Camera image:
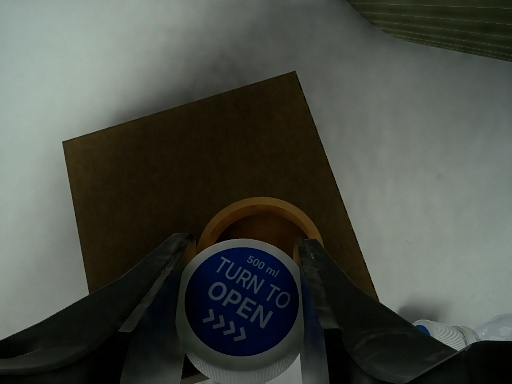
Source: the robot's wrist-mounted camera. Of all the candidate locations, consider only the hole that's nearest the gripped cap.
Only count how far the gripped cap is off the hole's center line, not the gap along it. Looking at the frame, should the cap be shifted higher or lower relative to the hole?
Higher

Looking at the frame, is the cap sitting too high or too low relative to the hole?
Too low

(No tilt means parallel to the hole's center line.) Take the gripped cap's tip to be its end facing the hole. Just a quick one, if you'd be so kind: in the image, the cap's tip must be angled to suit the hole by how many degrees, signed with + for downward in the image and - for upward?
-11°

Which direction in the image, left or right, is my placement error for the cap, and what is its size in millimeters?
Left, 2.2 mm

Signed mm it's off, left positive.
2.2 mm

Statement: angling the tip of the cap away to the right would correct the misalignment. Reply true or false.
true
